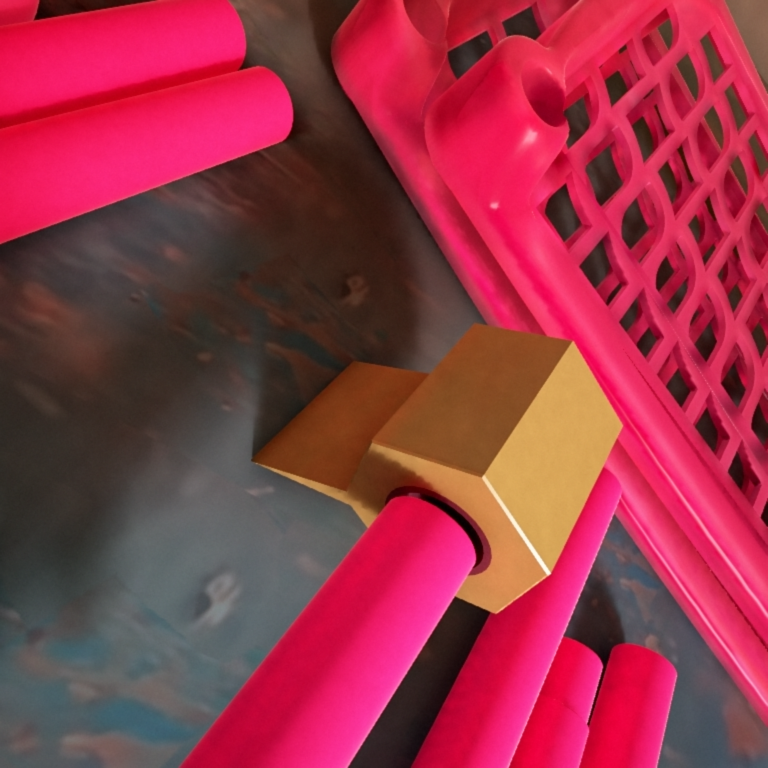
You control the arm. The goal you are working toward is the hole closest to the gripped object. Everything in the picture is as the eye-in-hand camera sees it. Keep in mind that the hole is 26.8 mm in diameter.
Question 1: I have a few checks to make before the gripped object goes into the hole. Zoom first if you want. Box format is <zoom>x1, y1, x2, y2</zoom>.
<zoom>240, 368, 640, 768</zoom>
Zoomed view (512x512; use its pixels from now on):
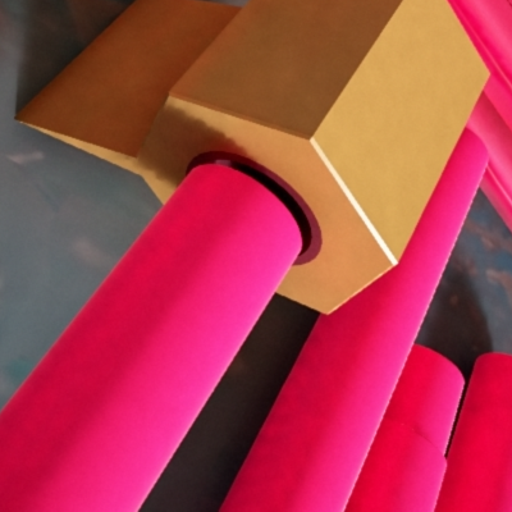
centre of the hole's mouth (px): x=251, y=210
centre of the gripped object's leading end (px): x=243, y=211
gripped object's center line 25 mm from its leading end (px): x=170, y=315
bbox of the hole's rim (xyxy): [194, 159, 311, 257]
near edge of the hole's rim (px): x=272, y=179
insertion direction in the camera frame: [0.54, -0.57, 0.63]
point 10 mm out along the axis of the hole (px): x=226, y=246
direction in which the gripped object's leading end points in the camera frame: [0.56, -0.59, 0.58]
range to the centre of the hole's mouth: 16.7 cm
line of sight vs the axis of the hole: 58.5 degrees
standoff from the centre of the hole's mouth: 4.5 mm
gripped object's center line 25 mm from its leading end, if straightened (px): x=173, y=314
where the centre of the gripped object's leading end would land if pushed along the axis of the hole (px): x=254, y=195
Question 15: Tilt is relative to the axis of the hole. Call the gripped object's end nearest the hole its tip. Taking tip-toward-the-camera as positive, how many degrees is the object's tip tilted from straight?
3.1 degrees
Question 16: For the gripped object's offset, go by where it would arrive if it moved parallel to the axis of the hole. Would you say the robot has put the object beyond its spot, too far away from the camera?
No
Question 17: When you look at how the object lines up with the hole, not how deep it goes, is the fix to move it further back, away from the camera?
Yes
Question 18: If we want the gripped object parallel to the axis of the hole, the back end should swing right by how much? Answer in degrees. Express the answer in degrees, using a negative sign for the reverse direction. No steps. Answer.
0.8
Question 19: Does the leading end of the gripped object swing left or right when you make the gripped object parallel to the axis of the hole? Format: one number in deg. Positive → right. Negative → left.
-0.8
